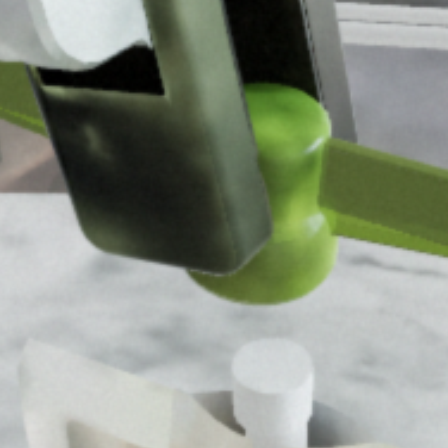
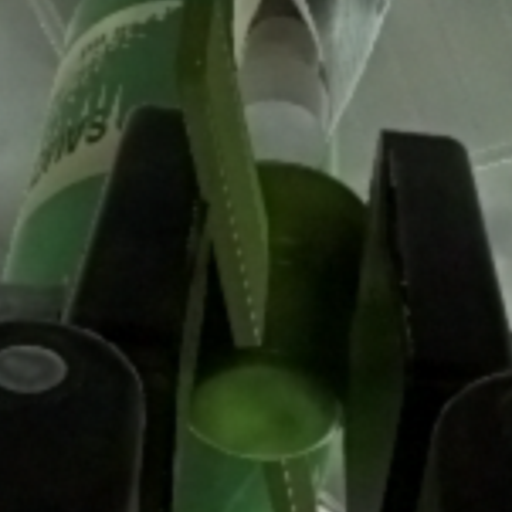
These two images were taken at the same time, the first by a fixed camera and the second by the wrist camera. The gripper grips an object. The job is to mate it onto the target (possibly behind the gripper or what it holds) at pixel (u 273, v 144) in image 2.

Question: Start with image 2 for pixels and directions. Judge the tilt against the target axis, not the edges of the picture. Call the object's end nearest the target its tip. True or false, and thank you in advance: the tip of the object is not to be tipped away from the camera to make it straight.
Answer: False
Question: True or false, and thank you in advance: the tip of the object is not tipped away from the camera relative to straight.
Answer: True
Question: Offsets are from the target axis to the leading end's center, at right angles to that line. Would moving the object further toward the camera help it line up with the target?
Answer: No
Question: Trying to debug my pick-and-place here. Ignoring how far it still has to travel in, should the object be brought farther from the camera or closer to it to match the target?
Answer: Farther
